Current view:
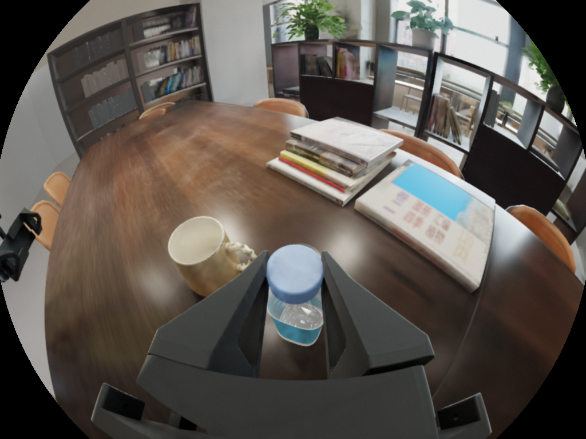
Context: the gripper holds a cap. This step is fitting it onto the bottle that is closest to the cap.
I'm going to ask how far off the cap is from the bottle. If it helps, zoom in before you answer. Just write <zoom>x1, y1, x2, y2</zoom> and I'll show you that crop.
<zoom>210, 190, 370, 350</zoom>
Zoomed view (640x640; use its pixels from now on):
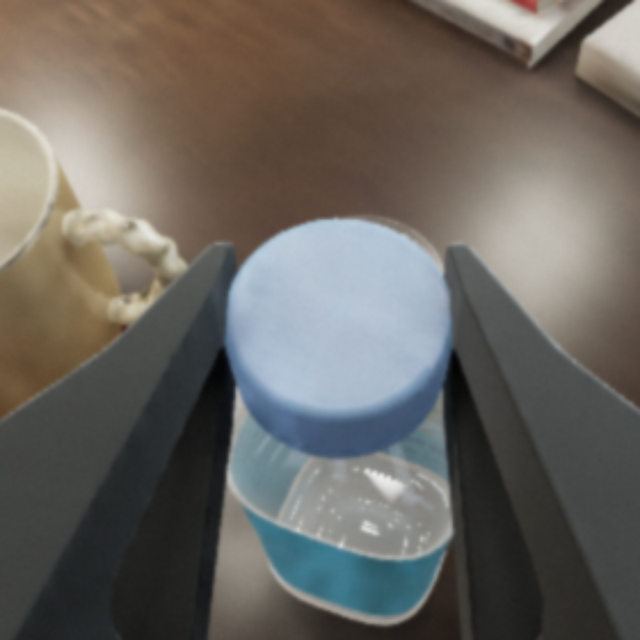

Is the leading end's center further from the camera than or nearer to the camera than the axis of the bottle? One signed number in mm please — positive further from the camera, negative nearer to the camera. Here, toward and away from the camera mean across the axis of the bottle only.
-17.4

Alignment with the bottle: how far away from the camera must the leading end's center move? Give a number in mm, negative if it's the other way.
17.4

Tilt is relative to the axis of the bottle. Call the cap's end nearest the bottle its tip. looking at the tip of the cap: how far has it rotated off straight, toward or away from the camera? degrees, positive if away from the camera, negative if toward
+4°

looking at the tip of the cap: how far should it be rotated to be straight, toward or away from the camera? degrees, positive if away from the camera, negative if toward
-4°

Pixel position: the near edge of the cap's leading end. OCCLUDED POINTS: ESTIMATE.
(341, 460)

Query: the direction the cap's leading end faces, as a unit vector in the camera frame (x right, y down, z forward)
[0.02, 0.65, 0.76]

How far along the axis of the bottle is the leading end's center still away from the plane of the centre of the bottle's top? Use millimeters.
4.4 mm

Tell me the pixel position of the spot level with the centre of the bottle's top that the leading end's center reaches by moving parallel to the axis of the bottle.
(340, 374)

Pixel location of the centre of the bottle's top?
(363, 278)

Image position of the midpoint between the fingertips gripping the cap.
(340, 276)

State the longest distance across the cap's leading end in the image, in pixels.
211 px

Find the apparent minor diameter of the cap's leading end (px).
189 px

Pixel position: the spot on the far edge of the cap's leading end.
(338, 269)

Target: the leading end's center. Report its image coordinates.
(340, 360)

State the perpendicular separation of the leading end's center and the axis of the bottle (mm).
17.8 mm

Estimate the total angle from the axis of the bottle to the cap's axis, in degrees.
4°
